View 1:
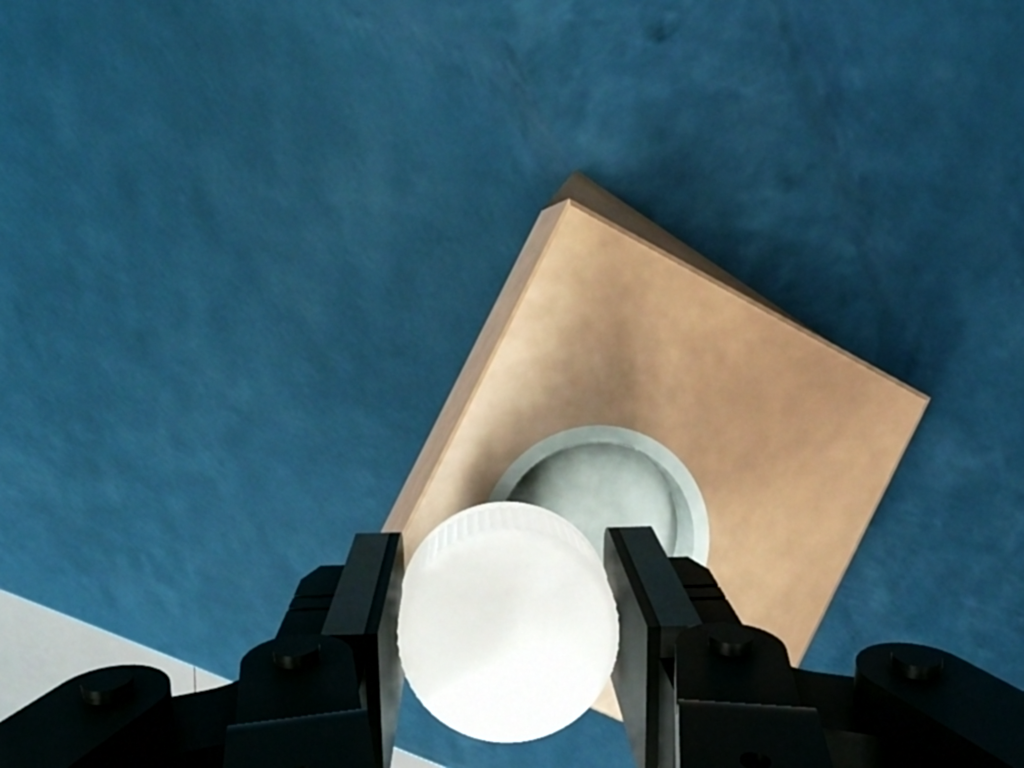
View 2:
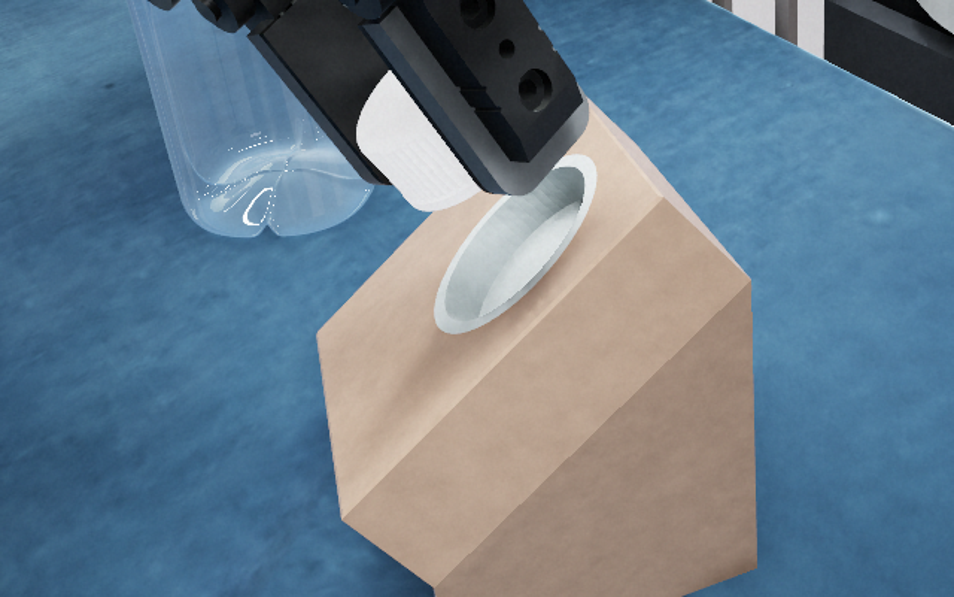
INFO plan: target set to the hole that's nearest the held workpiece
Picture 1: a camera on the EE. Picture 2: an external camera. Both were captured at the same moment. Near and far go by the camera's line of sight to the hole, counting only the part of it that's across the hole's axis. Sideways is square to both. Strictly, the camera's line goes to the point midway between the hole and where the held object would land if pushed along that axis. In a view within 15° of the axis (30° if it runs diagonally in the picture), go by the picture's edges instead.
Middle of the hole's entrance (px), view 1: (596, 543)
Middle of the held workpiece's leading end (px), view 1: (505, 604)
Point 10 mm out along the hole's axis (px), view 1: (611, 557)
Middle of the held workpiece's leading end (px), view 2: (478, 139)
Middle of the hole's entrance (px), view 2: (513, 242)
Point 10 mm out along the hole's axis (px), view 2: (475, 209)
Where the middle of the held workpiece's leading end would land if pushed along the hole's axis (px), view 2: (577, 229)
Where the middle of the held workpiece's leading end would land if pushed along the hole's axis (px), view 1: (480, 564)

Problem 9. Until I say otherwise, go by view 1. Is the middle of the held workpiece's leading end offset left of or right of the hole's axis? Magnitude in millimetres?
21.1 mm left

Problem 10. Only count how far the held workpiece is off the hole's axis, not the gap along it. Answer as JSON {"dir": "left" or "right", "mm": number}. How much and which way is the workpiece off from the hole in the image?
{"dir": "left", "mm": 21.1}

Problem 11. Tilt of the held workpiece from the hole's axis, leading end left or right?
Right

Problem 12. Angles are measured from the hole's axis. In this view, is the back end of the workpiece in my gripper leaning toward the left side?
Yes

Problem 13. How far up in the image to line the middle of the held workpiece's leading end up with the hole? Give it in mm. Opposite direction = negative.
+2.7

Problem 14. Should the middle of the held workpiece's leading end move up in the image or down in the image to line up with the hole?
Up

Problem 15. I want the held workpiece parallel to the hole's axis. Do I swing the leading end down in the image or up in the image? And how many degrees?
1.4° down

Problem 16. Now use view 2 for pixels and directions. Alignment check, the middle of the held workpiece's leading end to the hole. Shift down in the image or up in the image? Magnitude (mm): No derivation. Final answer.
9.6 mm down
